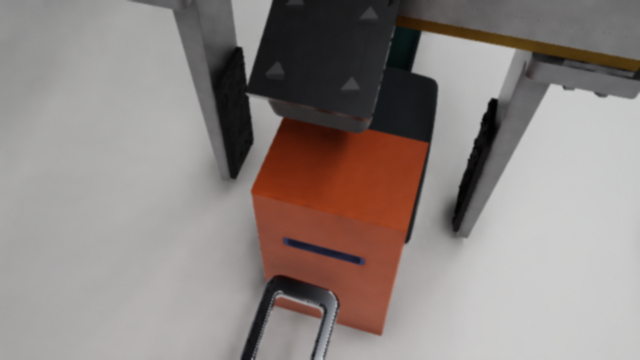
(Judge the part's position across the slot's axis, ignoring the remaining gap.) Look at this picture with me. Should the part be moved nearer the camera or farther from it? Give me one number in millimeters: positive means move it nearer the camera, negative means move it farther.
-3.4 mm
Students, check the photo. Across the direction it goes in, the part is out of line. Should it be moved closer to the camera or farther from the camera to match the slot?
Farther
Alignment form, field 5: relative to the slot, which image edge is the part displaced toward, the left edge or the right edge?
Left edge
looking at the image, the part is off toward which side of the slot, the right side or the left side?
the left side
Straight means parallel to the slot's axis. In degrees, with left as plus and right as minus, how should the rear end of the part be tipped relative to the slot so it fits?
+2°
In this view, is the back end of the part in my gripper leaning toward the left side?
No
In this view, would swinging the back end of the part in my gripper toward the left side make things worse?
No
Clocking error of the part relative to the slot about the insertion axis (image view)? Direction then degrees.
CW 9 deg
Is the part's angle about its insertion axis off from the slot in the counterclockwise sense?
No.
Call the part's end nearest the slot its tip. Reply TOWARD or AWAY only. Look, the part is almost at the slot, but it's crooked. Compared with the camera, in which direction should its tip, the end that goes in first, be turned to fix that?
AWAY
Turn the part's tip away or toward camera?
away
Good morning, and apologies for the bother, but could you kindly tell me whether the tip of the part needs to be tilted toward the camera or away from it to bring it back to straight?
Away
